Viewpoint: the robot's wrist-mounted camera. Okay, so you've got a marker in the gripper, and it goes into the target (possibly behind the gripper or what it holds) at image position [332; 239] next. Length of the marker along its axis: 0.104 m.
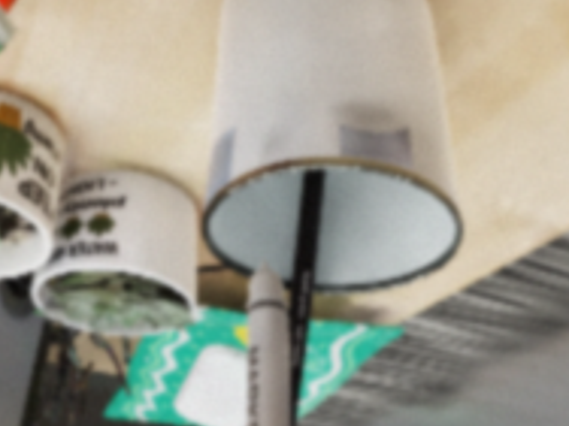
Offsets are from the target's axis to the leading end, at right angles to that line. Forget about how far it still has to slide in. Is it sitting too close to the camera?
Yes
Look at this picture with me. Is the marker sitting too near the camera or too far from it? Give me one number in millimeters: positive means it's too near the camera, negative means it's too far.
+4.0 mm
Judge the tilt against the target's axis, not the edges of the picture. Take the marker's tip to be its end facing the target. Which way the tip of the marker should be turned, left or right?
It should be turned to the right.
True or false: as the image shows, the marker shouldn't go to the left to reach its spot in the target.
True
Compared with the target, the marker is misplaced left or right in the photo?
Left
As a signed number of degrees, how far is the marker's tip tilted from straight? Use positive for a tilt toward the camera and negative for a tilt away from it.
-8.6°
